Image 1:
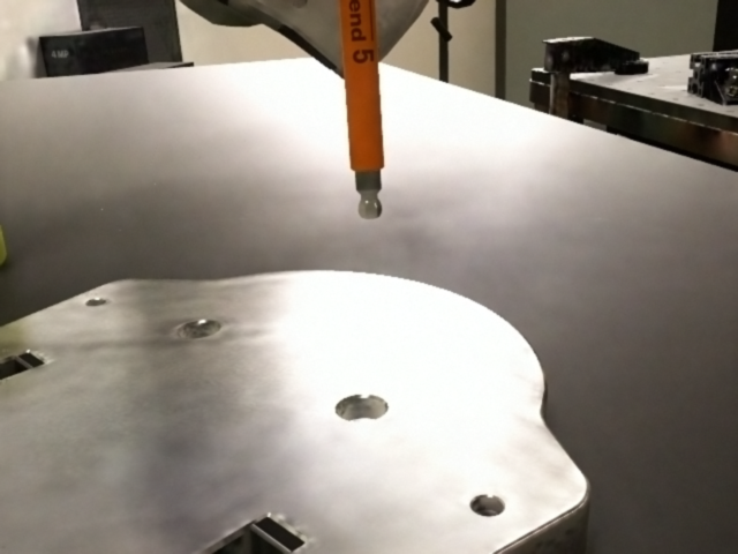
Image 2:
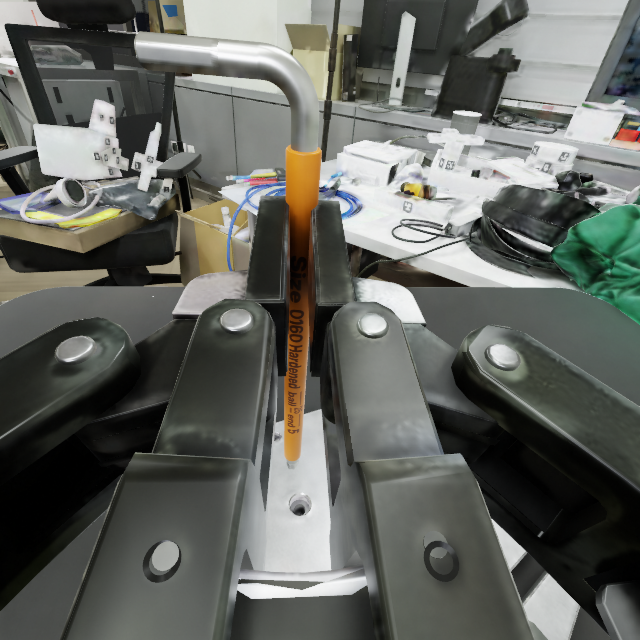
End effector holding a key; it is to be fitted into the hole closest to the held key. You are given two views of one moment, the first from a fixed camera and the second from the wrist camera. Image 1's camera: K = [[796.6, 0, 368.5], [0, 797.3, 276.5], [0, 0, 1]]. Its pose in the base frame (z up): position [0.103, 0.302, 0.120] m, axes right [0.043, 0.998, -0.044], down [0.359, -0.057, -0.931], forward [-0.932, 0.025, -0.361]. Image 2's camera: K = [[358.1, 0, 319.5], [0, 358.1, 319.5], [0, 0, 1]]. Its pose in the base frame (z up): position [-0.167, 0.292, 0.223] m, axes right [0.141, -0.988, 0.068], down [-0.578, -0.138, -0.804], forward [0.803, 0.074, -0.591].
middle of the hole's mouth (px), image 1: (361, 407)
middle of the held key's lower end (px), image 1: (370, 217)
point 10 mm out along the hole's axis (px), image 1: (359, 371)
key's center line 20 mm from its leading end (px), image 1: (365, 129)
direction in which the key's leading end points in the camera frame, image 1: [0.06, 0.96, 0.28]
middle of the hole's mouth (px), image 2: (300, 504)
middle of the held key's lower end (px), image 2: (292, 465)
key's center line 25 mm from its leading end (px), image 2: (293, 437)
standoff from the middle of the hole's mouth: 46.3 mm
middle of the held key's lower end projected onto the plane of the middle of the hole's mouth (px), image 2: (290, 513)
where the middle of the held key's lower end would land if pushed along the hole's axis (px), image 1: (378, 394)

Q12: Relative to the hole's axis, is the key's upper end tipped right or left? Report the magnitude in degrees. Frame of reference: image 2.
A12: 0°

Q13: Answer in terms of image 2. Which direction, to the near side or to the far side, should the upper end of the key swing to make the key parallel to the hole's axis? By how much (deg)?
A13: 5° to the far side

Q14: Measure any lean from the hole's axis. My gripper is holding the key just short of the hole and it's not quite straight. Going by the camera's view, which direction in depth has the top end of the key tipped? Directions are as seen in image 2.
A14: Toward the camera

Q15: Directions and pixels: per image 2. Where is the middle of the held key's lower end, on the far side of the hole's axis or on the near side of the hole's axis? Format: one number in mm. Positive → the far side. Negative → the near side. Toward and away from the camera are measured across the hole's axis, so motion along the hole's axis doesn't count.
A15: -5.1

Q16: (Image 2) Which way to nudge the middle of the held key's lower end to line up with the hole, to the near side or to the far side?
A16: far side

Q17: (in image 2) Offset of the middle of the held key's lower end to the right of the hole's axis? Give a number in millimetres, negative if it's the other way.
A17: -5.2

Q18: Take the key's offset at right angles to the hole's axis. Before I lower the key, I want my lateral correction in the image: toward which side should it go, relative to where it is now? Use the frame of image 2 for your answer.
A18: The right.

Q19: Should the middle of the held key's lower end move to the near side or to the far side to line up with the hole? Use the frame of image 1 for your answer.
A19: near side

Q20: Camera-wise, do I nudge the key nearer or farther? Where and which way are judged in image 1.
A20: nearer
